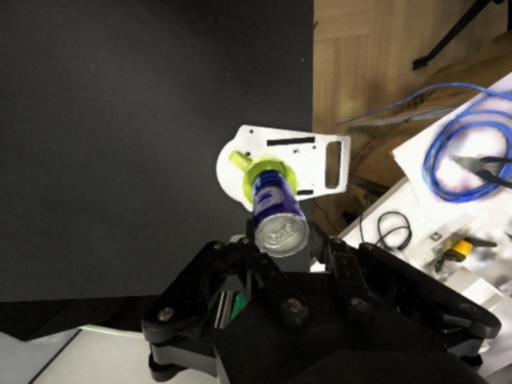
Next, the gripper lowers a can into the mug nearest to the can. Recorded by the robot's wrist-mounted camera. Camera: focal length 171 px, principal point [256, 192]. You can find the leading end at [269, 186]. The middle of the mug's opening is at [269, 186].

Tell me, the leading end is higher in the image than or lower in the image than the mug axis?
higher

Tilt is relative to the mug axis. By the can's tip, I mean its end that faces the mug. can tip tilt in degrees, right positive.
-3.1

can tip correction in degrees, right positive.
3.1

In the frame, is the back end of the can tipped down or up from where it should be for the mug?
down

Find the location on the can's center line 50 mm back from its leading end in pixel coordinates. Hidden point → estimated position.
[274, 204]

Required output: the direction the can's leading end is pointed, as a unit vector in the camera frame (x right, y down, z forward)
[-0.03, -0.47, 0.88]

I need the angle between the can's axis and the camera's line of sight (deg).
27.1°

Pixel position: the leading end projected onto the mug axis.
[270, 188]

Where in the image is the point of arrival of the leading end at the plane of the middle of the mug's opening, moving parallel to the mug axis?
[269, 184]
